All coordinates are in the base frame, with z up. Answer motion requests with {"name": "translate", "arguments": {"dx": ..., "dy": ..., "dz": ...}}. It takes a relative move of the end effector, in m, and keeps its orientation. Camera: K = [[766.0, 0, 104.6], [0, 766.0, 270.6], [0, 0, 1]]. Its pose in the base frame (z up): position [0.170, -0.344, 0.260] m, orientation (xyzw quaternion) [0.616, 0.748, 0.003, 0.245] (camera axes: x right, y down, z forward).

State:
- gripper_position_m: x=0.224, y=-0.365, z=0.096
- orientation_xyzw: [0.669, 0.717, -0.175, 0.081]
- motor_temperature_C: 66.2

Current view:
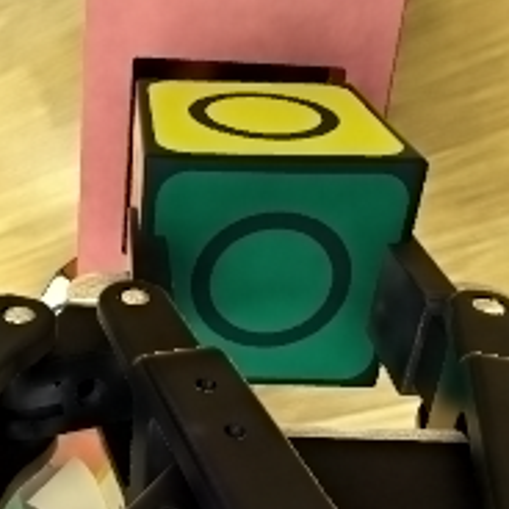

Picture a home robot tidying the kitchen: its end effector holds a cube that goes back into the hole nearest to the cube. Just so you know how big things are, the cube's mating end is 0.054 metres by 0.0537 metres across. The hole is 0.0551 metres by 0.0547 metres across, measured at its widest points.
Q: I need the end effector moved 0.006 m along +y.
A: {"name": "translate", "arguments": {"dx": 0.000, "dy": 0.006, "dz": 0.000}}
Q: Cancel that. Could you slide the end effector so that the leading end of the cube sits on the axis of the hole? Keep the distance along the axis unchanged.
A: {"name": "translate", "arguments": {"dx": -0.002, "dy": -0.001, "dz": 0.000}}
